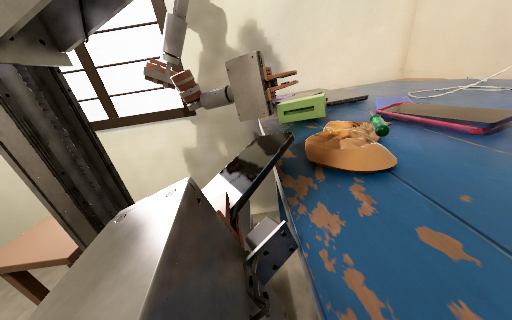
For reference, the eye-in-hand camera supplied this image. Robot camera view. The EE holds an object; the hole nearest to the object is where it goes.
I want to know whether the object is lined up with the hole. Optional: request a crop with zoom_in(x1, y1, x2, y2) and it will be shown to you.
zoom_in(160, 60, 310, 210)
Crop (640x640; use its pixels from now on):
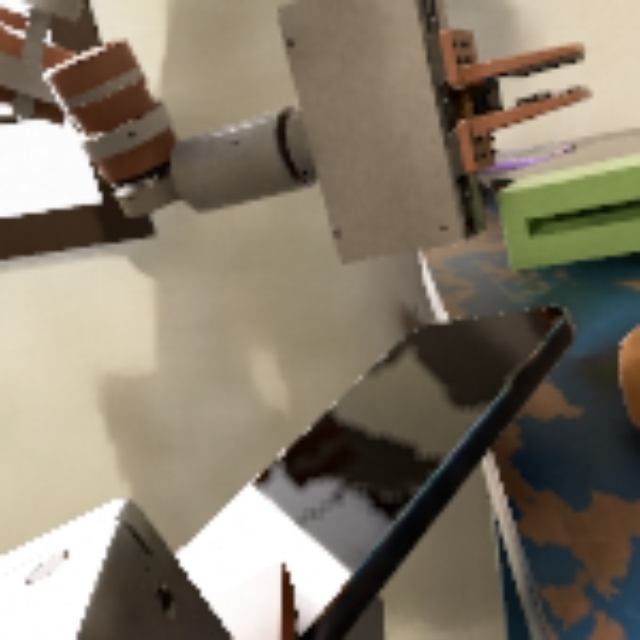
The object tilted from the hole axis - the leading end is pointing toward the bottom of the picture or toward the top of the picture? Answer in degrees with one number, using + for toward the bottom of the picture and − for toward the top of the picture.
-13
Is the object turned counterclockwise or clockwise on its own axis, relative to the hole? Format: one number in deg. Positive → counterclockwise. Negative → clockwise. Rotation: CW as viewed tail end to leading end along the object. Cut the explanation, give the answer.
6
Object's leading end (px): [495, 325]
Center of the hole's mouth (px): [589, 217]
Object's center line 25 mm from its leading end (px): [462, 361]
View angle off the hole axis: 17 degrees
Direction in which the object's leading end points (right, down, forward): [0.54, -0.59, 0.61]
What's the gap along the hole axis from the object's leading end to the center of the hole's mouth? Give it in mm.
Unclear at this size: roughly 160 to 207 mm. A closer look would settle it.
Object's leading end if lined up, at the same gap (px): [494, 325]
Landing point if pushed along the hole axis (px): [590, 218]
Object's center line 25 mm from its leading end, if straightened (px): [473, 350]
